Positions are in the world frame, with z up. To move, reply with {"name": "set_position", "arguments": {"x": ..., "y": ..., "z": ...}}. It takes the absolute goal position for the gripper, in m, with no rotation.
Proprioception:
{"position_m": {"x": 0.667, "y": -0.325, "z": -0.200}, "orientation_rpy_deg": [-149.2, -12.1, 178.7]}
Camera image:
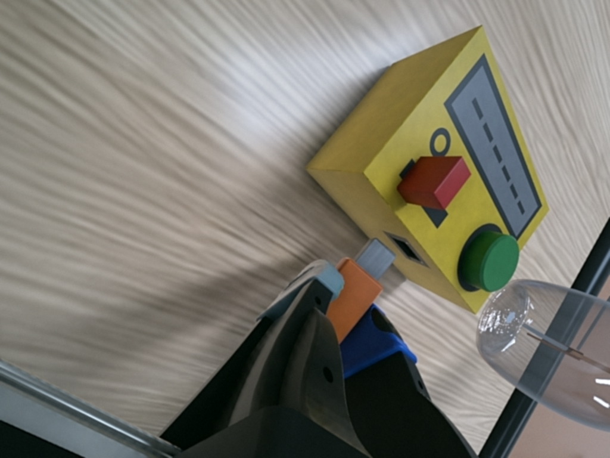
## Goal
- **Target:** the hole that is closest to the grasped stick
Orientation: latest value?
[-149.2, -12.1, 178.7]
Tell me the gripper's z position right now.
-0.200 m
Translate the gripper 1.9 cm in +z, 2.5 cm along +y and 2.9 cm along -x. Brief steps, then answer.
Now at {"x": 0.667, "y": -0.325, "z": -0.200}
Move by {"x": -0.029, "y": 0.025, "z": 0.019}
x: 0.667 - 0.029 = 0.638
y: -0.325 + 0.025 = -0.300
z: -0.200 + 0.019 = -0.181
Final answer: {"name": "set_position", "arguments": {"x": 0.638, "y": -0.300, "z": -0.181}}
